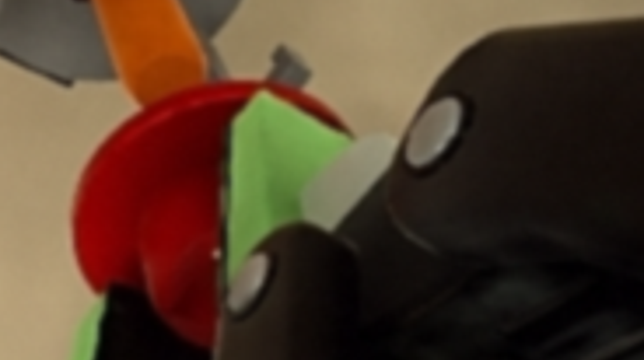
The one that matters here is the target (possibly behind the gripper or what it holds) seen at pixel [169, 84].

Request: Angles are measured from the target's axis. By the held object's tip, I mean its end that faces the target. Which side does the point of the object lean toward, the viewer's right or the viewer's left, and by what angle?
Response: The viewer's right, 2°
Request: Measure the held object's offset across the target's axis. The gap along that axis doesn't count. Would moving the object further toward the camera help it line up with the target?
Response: Yes
